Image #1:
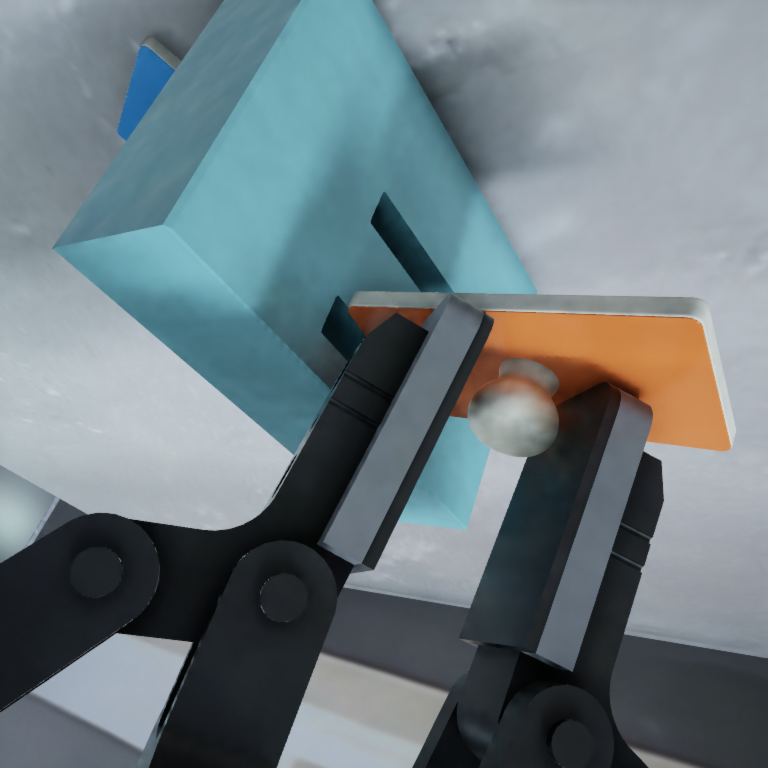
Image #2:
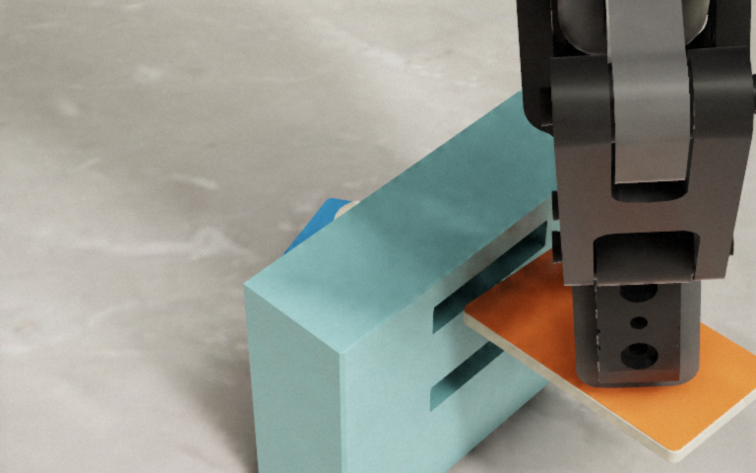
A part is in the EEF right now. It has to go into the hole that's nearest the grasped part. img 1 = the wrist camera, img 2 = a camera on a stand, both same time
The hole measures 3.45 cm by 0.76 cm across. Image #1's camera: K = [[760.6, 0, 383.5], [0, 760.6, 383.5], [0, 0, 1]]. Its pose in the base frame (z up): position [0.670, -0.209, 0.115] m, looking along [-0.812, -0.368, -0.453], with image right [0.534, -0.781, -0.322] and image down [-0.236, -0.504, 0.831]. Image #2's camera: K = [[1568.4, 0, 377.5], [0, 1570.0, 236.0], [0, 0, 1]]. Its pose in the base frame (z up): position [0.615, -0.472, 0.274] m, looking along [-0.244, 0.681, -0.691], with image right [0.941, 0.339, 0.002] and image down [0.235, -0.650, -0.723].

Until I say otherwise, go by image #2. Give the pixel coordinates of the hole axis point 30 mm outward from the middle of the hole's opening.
(611, 353)
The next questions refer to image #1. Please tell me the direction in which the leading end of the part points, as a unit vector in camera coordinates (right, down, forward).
[-0.81, -0.09, 0.58]
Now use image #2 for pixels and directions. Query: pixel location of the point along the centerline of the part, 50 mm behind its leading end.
(713, 407)
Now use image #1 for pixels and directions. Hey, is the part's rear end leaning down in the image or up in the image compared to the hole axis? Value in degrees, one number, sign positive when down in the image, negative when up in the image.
+6
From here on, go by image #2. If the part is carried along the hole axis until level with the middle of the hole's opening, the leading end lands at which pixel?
(502, 271)
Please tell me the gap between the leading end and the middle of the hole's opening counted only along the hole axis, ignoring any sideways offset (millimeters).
2.9 mm
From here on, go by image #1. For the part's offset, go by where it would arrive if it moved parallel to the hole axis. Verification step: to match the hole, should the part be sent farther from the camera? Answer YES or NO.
YES
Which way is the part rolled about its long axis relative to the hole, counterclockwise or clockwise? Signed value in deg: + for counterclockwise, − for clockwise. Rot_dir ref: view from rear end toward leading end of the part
-2
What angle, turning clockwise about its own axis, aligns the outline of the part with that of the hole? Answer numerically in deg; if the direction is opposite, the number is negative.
-2
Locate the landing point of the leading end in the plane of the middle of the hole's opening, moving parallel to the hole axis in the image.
(375, 356)
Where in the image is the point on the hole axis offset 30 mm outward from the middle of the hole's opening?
(541, 370)
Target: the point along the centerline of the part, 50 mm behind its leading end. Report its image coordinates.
(695, 380)
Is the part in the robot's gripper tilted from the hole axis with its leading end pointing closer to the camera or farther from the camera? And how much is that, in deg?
0°
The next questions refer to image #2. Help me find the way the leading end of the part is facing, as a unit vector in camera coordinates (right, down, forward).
[-0.68, -0.45, 0.58]
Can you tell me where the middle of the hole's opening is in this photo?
(491, 276)
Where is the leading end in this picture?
(513, 278)
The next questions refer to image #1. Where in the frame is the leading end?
(389, 356)
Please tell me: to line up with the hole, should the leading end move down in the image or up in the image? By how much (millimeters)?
Down, 3.0 mm
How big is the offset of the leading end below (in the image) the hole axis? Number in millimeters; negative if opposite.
-3.0
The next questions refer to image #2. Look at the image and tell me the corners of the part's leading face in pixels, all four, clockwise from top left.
(459, 308), (564, 238), (563, 251), (459, 320)
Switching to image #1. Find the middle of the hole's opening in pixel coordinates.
(382, 373)
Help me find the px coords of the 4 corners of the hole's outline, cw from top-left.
(337, 294), (433, 408), (421, 442), (320, 331)
